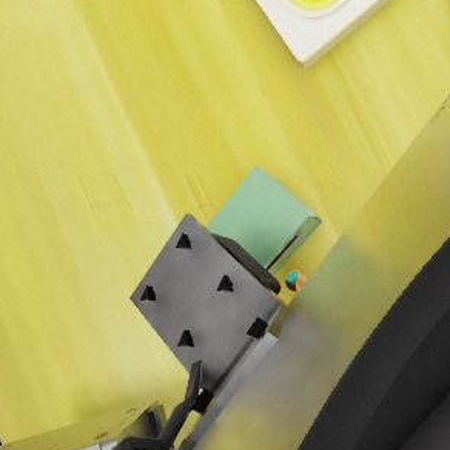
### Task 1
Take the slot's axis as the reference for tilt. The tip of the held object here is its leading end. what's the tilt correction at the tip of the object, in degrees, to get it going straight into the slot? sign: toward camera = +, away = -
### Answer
-7°
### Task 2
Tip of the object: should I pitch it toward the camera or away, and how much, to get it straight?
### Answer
Away, 7°
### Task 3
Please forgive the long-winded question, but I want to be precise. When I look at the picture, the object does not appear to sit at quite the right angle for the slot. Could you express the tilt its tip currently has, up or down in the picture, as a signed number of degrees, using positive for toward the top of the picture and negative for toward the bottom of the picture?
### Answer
-7°
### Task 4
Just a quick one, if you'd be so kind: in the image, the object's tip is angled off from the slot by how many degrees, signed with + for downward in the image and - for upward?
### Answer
+7°
